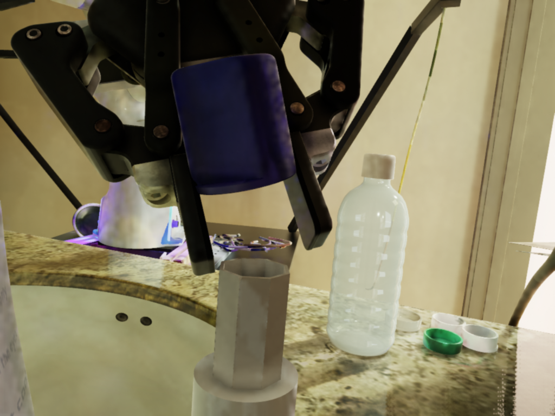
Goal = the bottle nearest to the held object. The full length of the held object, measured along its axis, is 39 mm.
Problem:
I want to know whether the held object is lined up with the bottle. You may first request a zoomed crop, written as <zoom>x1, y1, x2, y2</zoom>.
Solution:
<zoom>100, 0, 430, 330</zoom>
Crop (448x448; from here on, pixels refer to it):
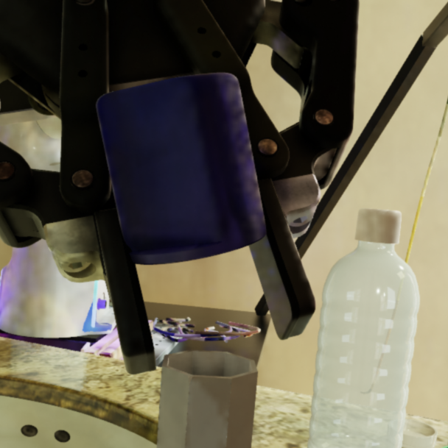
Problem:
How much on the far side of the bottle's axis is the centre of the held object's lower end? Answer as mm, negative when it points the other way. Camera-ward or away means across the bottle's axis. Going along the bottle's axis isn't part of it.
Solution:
+11.4
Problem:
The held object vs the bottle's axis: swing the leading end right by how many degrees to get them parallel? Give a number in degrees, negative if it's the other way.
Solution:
-15
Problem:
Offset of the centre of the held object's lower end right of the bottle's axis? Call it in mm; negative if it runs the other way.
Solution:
-5.1
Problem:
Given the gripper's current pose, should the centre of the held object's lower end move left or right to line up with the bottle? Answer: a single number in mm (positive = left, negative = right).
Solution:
-5.1
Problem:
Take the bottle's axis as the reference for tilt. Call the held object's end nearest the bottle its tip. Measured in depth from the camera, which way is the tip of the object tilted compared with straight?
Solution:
Away from the camera
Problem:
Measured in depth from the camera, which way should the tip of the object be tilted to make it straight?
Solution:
Toward the camera
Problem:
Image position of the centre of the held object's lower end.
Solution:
[197, 245]
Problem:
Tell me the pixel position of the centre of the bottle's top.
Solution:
[210, 363]
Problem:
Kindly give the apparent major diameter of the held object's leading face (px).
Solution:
141 px
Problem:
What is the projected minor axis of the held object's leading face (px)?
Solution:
25 px
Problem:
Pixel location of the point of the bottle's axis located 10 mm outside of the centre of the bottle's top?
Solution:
[213, 322]
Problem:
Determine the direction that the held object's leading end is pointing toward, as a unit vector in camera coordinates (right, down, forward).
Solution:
[0.17, 0.95, 0.25]
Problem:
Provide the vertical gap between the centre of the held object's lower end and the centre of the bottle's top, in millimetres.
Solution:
26.7 mm
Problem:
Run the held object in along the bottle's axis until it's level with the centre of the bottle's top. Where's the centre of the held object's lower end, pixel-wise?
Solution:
[190, 349]
